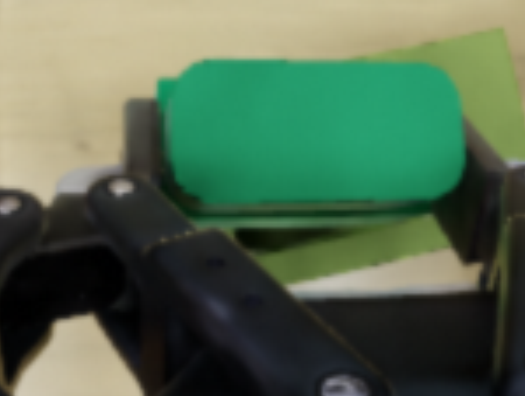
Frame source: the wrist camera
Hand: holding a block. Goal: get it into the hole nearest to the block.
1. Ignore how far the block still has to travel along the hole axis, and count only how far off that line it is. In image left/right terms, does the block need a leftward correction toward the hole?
No

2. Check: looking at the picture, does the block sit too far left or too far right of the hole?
Too far left

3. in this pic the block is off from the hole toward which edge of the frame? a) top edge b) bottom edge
a

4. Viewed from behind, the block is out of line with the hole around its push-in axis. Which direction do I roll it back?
Counterclockwise

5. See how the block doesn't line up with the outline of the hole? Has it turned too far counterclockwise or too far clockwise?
clockwise

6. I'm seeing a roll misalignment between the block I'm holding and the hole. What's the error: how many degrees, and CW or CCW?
10.6° CW

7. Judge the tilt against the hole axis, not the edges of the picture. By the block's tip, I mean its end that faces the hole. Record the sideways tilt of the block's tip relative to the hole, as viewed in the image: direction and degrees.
Left, 7.3°

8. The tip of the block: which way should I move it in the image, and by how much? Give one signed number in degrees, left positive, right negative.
-7.3°

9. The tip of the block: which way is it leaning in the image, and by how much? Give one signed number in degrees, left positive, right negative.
7.3°

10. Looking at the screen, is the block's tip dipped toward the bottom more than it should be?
Yes
